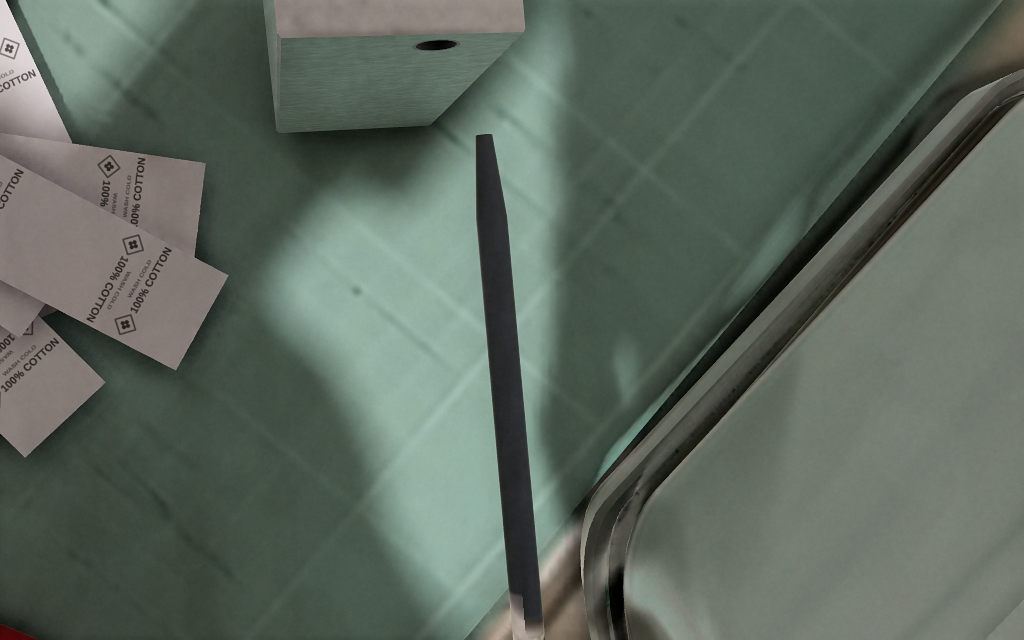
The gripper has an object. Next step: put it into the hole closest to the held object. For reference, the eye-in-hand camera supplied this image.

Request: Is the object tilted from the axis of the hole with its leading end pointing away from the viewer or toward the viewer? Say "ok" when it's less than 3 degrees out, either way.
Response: ok
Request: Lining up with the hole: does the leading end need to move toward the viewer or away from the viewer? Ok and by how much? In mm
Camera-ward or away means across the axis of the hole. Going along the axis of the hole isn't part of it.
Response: 3 mm toward
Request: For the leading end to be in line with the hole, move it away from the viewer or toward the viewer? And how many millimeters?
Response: 3 mm toward
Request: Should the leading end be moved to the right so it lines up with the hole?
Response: No
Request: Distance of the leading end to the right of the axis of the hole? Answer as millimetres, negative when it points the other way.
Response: 6
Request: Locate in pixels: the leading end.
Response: [483, 135]
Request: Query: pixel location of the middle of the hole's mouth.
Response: [436, 45]
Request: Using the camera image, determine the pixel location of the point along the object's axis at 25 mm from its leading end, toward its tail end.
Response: [499, 305]
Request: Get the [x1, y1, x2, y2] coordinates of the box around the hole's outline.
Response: [415, 40, 456, 50]
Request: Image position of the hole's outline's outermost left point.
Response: [415, 47]
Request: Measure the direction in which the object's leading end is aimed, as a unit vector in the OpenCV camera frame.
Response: [-0.09, -0.99, -0.07]
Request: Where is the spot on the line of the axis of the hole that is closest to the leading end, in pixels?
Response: [444, 135]
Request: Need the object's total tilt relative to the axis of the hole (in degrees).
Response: 0
